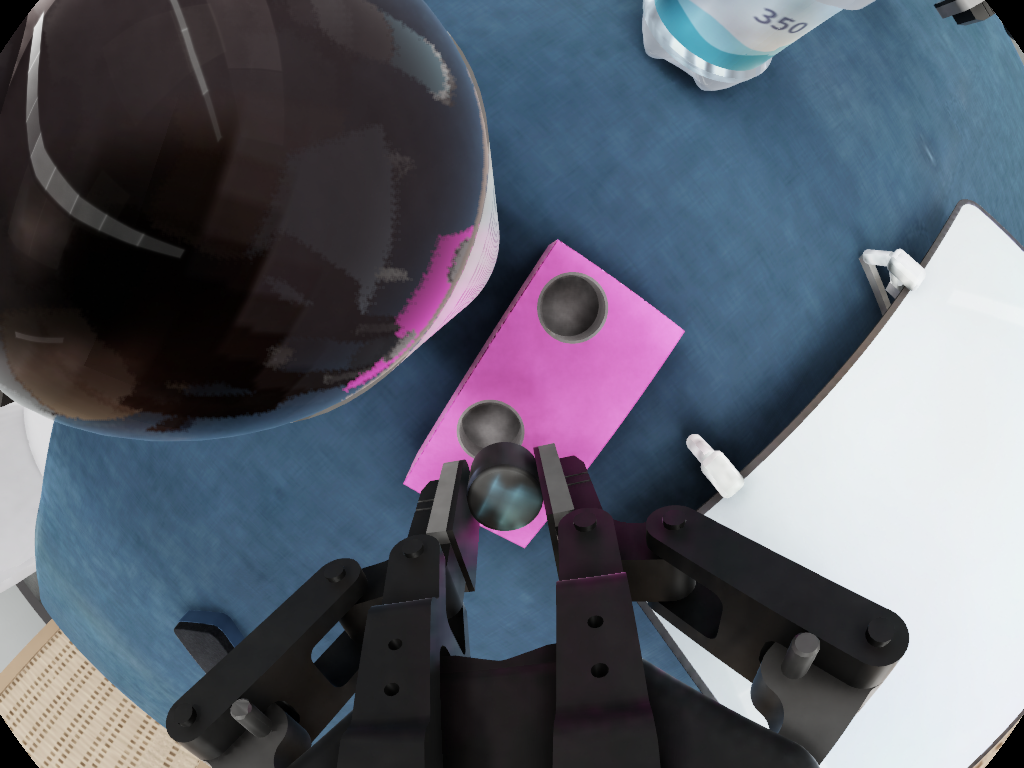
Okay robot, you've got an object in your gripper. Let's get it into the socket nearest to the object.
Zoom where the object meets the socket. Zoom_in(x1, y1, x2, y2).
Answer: zoom_in(420, 330, 610, 520)
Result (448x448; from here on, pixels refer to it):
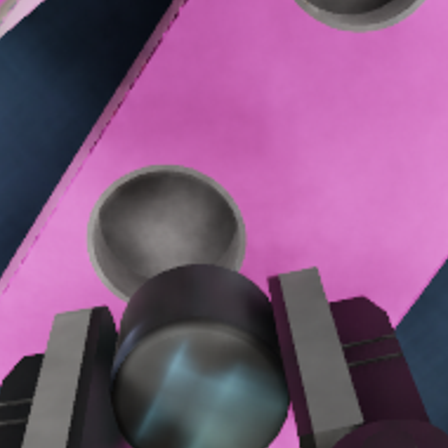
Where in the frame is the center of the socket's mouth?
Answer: (166, 241)
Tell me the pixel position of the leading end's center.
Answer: (199, 337)
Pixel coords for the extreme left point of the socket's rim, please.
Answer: (92, 237)
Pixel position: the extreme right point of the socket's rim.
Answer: (239, 243)
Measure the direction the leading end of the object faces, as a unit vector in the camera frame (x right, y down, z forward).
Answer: [-0.02, -0.25, 0.97]
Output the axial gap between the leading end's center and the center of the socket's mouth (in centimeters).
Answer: 2.18 cm
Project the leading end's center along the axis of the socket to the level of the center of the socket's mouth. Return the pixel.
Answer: (199, 275)
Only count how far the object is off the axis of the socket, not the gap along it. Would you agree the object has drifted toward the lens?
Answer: No
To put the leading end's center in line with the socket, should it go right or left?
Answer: left
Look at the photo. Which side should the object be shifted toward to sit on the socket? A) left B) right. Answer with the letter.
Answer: A
